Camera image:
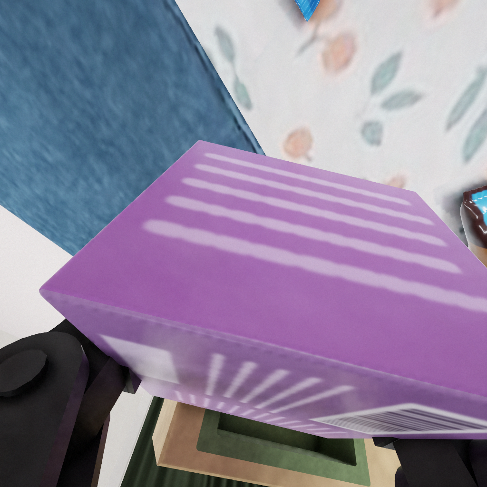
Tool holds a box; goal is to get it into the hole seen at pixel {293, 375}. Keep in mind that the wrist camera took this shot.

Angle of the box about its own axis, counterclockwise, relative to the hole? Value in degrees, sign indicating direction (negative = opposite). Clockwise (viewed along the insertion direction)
0
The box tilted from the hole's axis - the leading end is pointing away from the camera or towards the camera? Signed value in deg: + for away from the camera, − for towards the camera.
11
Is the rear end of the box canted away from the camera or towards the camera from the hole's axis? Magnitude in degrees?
towards, 11°
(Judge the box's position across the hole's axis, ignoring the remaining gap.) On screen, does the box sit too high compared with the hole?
Yes
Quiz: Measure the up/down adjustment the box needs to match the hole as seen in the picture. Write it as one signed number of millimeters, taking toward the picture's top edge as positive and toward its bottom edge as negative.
-16.5 mm
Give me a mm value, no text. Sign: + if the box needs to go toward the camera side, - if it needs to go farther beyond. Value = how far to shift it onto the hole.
-23.6
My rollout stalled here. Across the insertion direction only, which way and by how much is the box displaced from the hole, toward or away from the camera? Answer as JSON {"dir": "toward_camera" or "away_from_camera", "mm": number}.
{"dir": "toward_camera", "mm": 23.6}
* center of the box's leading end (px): (249, 340)
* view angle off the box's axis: 21°
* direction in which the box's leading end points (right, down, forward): [-0.17, 0.69, 0.70]
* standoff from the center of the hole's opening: 9.9 mm
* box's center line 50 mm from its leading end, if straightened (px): (337, 301)
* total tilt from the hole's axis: 15°
